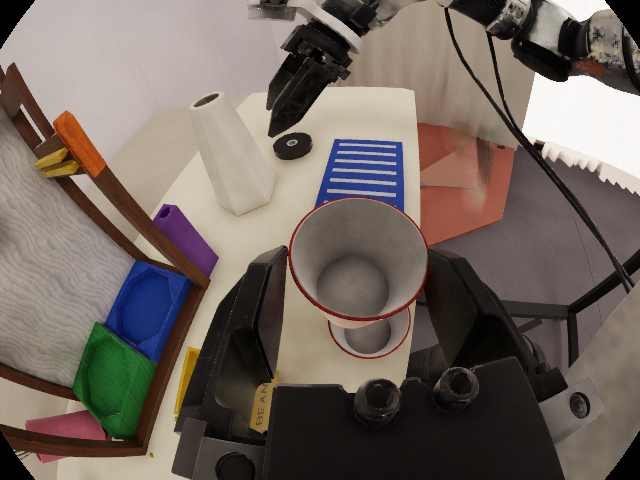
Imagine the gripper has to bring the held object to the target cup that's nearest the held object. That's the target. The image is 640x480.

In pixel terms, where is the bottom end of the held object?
(351, 297)
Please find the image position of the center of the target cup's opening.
(369, 317)
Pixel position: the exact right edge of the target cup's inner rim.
(408, 316)
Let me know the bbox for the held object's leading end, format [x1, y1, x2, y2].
[318, 268, 383, 329]
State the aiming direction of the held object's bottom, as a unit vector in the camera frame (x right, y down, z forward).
[0.03, 0.55, 0.84]
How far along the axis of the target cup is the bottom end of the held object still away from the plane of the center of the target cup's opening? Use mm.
29.9 mm
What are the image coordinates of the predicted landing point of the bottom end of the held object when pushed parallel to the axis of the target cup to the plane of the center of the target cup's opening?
(352, 314)
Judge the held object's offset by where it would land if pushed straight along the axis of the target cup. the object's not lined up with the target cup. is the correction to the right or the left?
to the right
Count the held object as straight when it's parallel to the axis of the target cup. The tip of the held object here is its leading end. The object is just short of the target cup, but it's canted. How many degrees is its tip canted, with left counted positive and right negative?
+6.3°
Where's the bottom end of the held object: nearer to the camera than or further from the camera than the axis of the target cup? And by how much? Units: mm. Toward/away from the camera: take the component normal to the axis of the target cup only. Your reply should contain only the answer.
2.5 mm further
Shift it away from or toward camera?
Toward
